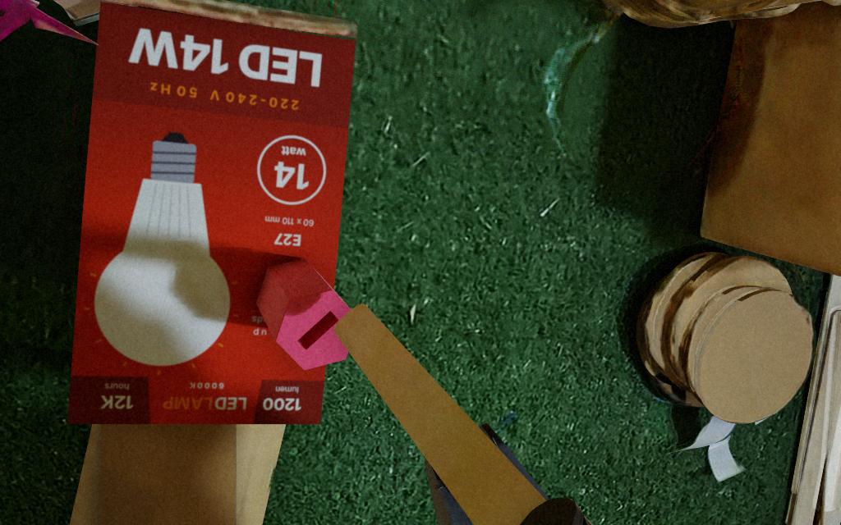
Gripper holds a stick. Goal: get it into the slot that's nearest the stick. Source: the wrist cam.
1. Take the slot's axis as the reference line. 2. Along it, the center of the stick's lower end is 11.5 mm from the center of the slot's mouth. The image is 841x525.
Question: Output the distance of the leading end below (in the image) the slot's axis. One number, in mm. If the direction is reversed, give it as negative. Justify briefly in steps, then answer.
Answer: Leading end at [348, 316], slot at [318, 330]
Gap along the axis ≈ 11.5 mm
Pushed straight in, it lands at [339, 305]
Its miss has a component of 23.4 px toward the top of the picture
Scale that way ≈ 3.72 px/mm
Offset = 23.4 / 3.72 = 6.3 mm
Answer: -6.3

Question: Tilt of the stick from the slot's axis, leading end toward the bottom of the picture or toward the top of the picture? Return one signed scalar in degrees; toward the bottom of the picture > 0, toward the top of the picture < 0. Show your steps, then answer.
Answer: Leading end at [348, 316]
50 mm back along its center line: [407, 388]
If it were straight, that would be at [405, 383]
The difference has a component of 5.1 px toward the bottom of the picture
At about 4.87 px/mm, that's 5.1 / 4.87 = 1.0 mm
Its rear end leans asin(1.0 / 50) = 1° that way, so its leading end points toward the top of the picture
Answer: -1

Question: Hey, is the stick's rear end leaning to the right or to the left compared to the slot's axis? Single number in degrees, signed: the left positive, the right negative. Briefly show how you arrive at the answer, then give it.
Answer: Leading end at [348, 316]
50 mm back along its center line: [407, 388]
If it were straight, that would be at [405, 383]
The difference has a component of 2.6 px to the right
At about 4.97 px/mm, that's 2.6 / 4.97 = 0.5 mm
Its rear end leans asin(0.5 / 50) = 1° that way, so its leading end points to the left
Answer: -1

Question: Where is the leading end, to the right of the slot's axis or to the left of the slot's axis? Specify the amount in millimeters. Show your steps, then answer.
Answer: Leading end at [348, 316], slot at [318, 330]
Gap along the axis ≈ 11.5 mm
Pushed straight in, it lands at [339, 305]
Its miss has a component of 21.6 px to the right
Scale that way ≈ 3.82 px/mm
Offset = 21.6 / 3.82 = 5.7 mm
Answer: right, 5.7 mm

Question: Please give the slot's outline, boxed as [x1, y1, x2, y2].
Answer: [297, 310, 339, 350]

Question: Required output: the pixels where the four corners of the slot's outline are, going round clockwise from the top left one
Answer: [297, 341], [330, 310], [339, 320], [306, 350]

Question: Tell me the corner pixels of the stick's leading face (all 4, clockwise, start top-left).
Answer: [333, 325], [359, 302], [364, 308], [338, 331]

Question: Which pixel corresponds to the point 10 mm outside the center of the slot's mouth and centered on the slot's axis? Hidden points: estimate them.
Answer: [325, 341]

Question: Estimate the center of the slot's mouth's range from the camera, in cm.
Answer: 23.1 cm

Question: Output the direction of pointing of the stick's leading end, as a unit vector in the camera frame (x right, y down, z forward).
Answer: [-0.30, -0.22, 0.93]
